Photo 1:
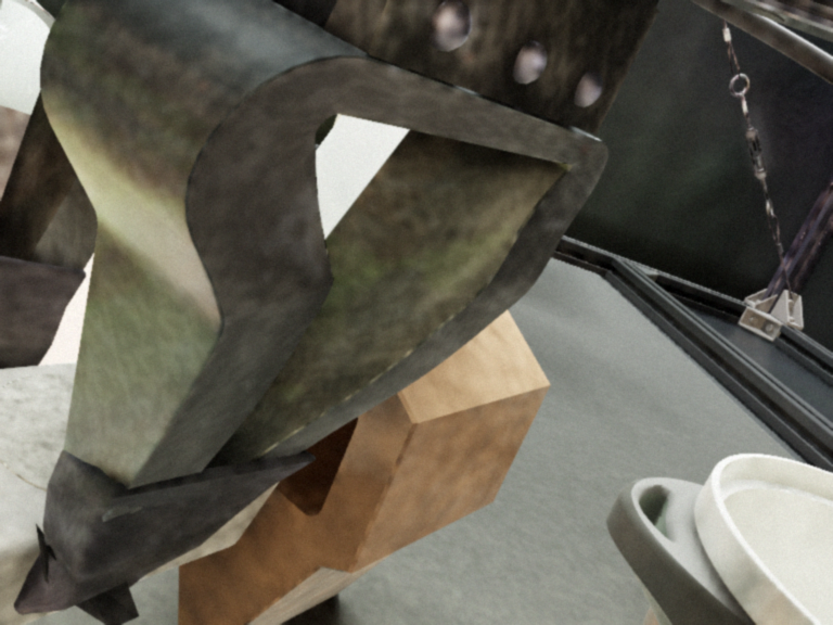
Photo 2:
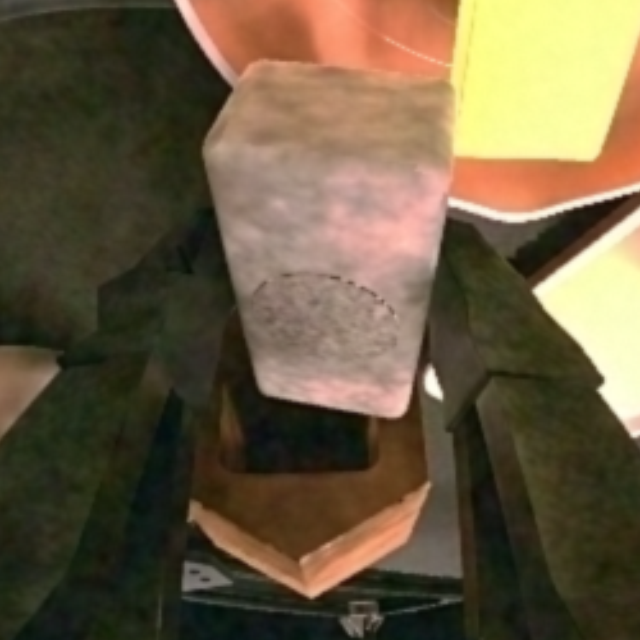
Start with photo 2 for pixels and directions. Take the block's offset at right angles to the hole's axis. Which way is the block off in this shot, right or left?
It's off to the right.
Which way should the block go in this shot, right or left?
It should go left.
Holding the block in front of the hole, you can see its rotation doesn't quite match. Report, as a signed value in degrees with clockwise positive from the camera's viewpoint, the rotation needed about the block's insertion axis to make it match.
-13 degrees
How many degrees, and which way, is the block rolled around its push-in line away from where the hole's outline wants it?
13° clockwise.
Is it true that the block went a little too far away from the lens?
Yes
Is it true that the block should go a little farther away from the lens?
No
